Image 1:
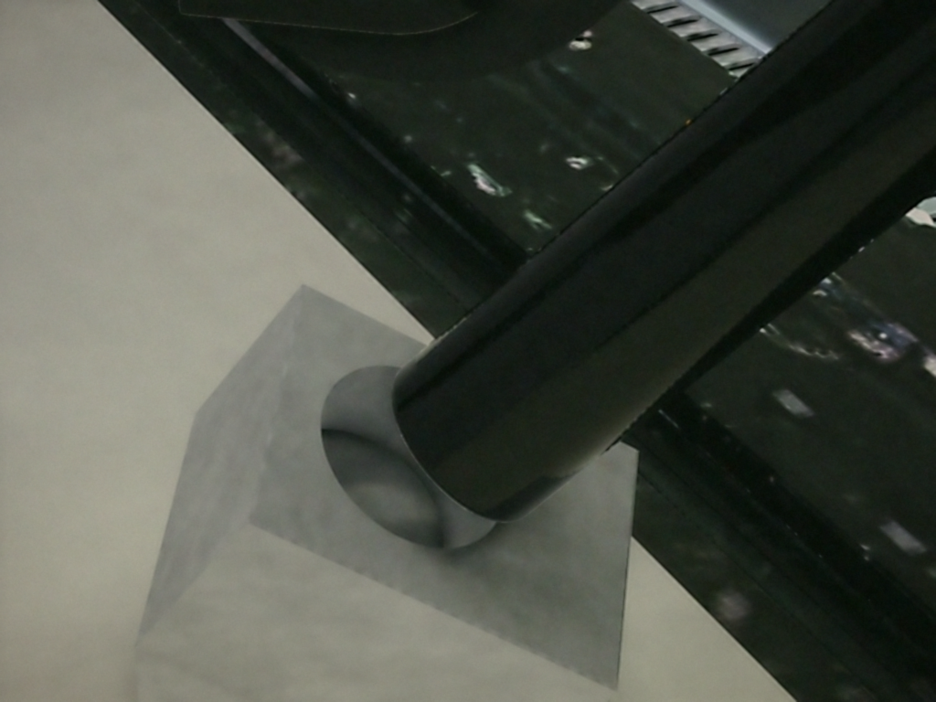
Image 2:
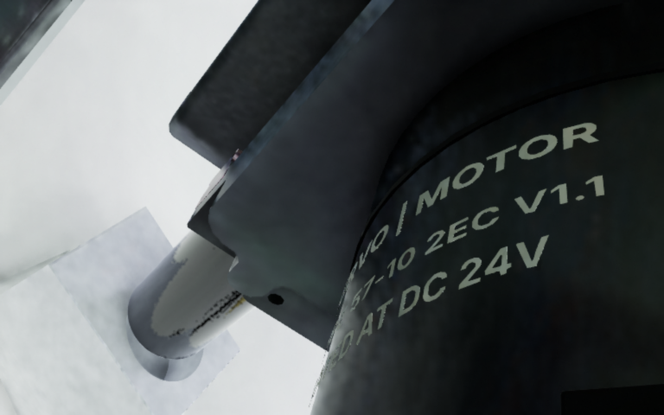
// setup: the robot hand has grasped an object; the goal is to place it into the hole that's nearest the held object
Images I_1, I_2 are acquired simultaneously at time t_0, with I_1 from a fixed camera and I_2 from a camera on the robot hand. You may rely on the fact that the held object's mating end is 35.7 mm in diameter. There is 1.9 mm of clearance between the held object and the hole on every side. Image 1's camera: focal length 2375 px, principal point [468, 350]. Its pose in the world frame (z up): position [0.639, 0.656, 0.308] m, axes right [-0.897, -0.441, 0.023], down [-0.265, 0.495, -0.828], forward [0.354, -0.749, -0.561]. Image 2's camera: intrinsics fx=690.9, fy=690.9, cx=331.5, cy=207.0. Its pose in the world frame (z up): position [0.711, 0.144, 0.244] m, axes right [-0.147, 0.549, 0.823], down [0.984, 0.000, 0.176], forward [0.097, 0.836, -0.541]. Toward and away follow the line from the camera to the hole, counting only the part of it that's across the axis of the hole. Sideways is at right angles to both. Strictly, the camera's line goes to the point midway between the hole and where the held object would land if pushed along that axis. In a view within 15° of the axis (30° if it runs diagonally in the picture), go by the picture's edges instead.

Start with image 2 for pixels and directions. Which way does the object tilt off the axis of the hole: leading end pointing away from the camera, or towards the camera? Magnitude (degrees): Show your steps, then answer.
Leading end at [169, 317]
30 mm back along its center line: [201, 288]
If it were straight, that would be at [220, 292]
The difference has a component of 12.8 px towards the camera
At about 1.84 px/mm, that's 12.8 / 1.84 = 7.0 mm
Its back end leans asin(7.0 / 30) = 13° that way, so its leading end points away from the camera
Final answer: 13° away

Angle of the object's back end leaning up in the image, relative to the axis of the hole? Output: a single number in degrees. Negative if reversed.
9

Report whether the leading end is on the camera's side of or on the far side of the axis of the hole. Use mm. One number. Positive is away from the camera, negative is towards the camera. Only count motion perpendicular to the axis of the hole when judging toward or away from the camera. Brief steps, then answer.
Image 2: leading end at [169, 317], hole at [166, 333]
Image 1: leading end at [457, 446], hole at [414, 455]
Let g be the gap along the axis, d the offset away from image 2's camera, and s the offset downward in image 2
s ≈ -5.2 mm
In image 2 it looks 3.2 mm out along the axis: 0.69 g + 0.73 d + 0.01 s = 3.2
In image 1 it looks 6.6 mm out along the axis: 0.72 g - 0.68 d - 0.16 s = 6.6
Solving: g = 6.5 mm, d = -1.6 mm
Final answer: -1.6
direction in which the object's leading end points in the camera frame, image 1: [-0.68, 0.58, 0.44]
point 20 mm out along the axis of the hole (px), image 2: [200, 317]
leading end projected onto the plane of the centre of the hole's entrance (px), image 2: [158, 322]
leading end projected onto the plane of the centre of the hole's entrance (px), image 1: [439, 464]

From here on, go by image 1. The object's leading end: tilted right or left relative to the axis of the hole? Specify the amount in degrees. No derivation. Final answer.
5° left
